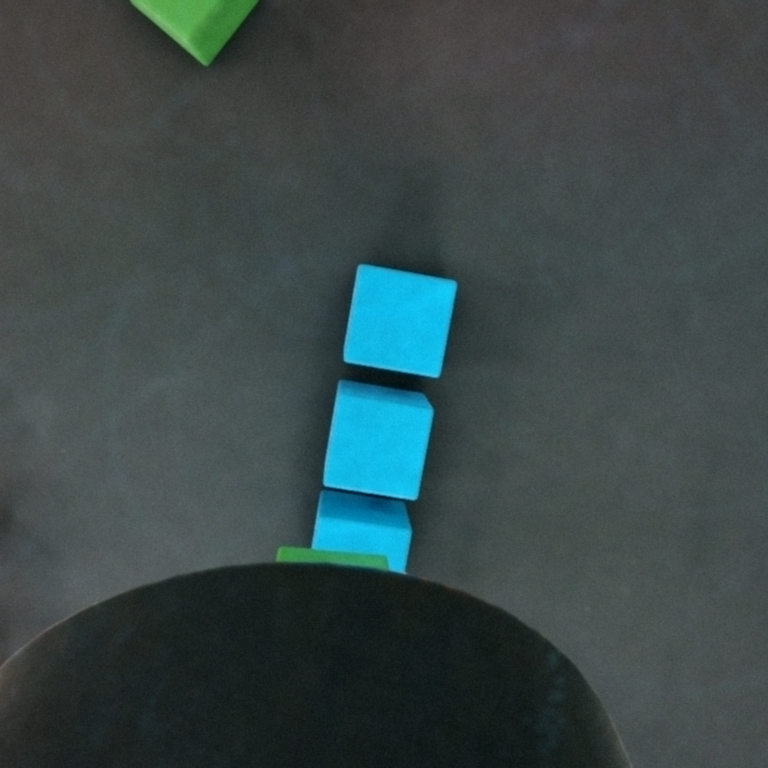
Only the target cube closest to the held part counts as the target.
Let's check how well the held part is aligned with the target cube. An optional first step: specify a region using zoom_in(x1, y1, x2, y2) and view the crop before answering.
zoom_in(140, 420, 420, 700)
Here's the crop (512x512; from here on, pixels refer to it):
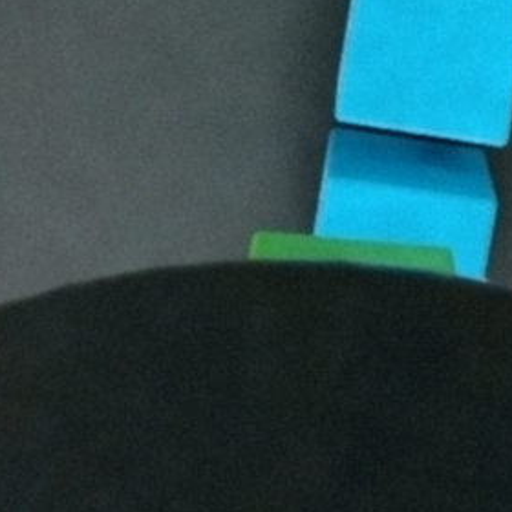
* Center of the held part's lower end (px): (345, 331)
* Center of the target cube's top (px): (398, 269)
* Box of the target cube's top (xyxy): [298, 174, 499, 362]
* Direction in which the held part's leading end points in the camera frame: [-0.05, -0.13, 0.99]
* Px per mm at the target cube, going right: 5.8
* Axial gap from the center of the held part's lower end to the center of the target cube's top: 31 mm
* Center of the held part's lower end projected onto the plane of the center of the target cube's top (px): (348, 256)
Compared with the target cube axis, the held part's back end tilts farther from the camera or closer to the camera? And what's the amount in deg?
Closer, 1°
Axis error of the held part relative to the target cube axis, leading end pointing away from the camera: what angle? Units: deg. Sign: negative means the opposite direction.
1
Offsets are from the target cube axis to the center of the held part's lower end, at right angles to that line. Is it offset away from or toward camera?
Toward
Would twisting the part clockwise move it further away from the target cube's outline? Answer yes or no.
No
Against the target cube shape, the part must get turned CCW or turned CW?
CW
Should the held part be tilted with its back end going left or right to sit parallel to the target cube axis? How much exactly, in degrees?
0°
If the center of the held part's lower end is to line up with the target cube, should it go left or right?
Right
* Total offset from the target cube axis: 9 mm
